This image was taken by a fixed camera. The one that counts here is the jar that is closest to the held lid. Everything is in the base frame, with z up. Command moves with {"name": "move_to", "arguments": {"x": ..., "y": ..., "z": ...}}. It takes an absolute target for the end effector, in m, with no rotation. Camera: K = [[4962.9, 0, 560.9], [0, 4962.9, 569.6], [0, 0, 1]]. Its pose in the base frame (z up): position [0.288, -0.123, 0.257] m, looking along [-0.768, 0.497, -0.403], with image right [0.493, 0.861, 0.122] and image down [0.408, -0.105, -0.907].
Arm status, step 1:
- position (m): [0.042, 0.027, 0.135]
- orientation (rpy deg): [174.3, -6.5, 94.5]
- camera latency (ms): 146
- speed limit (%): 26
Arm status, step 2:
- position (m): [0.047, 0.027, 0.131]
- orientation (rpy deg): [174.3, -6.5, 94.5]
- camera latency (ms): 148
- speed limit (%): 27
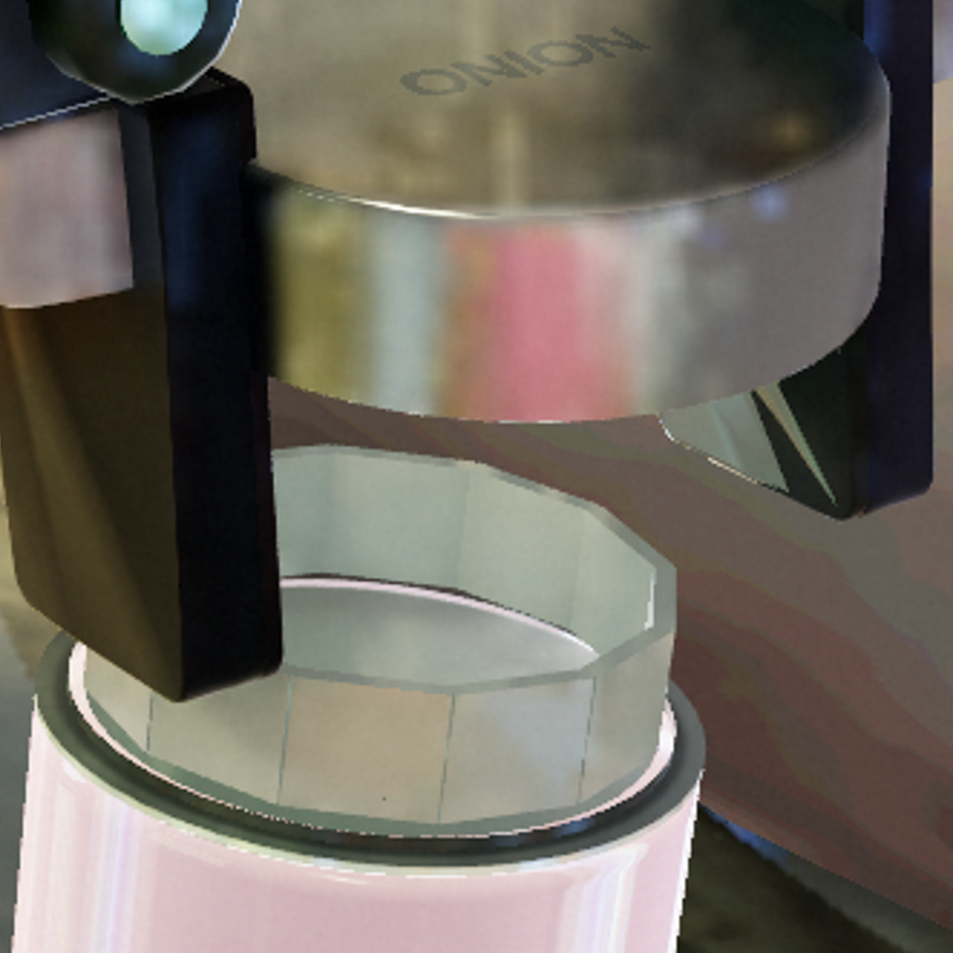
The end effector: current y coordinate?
0.027
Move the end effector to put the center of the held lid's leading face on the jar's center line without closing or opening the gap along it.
{"name": "move_to", "arguments": {"x": 0.037, "y": 0.027, "z": 0.131}}
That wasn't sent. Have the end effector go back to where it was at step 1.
{"name": "move_to", "arguments": {"x": 0.042, "y": 0.027, "z": 0.135}}
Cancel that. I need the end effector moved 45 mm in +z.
{"name": "move_to", "arguments": {"x": 0.047, "y": 0.027, "z": 0.176}}
